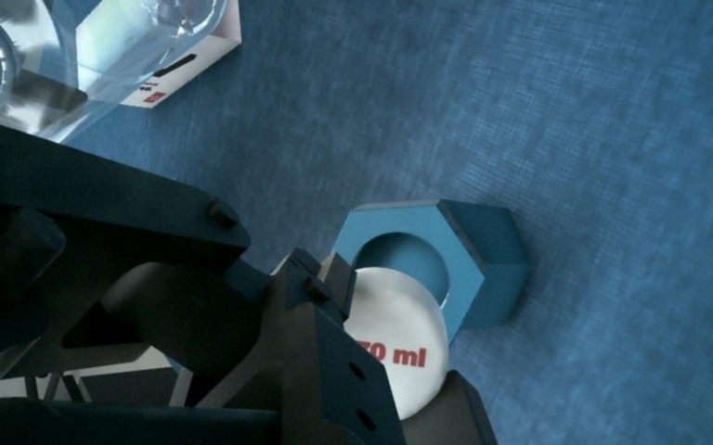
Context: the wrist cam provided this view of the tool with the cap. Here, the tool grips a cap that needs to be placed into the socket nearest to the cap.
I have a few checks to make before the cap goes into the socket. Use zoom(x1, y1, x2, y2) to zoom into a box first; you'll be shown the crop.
zoom(300, 200, 540, 440)
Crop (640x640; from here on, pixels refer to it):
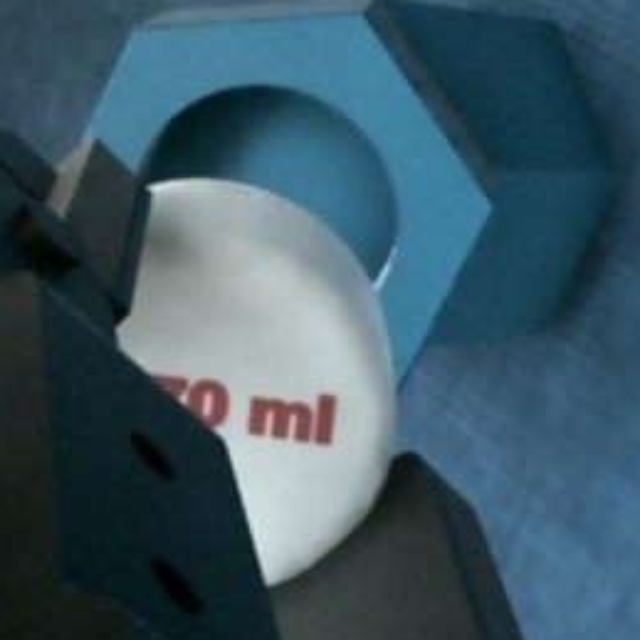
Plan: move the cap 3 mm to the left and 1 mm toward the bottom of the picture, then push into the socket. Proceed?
Not yet. Tilt the cap's back end 5° to the left and 7° toward the top of the picture, pivoting on its leading end. Then make that move, and slide it straight in.
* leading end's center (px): (211, 344)
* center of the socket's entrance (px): (262, 216)
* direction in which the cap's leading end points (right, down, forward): [0.09, -0.23, 0.97]
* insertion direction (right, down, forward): [0.18, -0.11, 0.98]
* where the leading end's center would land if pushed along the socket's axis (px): (285, 206)
